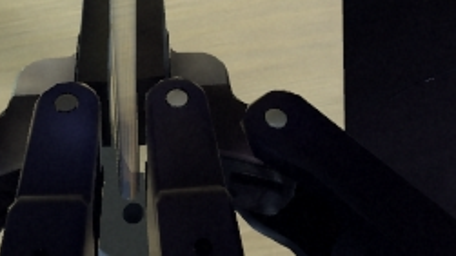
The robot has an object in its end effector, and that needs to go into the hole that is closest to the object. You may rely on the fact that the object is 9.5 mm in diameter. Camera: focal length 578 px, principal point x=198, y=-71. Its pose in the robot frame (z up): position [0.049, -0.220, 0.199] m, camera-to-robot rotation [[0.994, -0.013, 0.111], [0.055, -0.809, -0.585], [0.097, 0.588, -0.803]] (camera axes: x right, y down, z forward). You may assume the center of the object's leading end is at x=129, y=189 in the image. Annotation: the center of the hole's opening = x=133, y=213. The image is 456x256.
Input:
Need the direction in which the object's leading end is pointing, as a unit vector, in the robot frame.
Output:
[0.00, -0.97, -0.24]
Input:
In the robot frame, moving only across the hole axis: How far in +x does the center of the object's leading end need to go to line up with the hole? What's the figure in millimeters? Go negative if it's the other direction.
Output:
1.6
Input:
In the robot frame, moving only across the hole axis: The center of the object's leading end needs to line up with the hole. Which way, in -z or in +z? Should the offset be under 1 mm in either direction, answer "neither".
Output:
-z
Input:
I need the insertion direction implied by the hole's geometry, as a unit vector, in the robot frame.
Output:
[0.00, -1.00, 0.00]
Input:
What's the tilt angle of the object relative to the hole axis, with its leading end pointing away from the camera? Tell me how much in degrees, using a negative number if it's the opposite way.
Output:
14
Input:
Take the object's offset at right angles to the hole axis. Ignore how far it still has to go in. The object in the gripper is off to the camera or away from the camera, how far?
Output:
To the camera, 3.8 mm.
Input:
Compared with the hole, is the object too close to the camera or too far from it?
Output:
Too close
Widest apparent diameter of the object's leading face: 22 px
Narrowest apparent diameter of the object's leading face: 20 px
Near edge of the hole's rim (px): x=133, y=223
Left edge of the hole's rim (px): x=122, y=214
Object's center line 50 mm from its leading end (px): x=128, y=152
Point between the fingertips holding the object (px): x=123, y=0
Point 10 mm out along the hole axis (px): x=133, y=202
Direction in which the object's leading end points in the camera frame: [-0.08, 0.64, 0.76]
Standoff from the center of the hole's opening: 28.4 mm
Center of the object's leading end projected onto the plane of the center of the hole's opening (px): x=130, y=220
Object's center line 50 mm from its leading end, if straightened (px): x=127, y=124
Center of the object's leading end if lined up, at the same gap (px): x=132, y=182
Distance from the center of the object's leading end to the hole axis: 4.1 mm
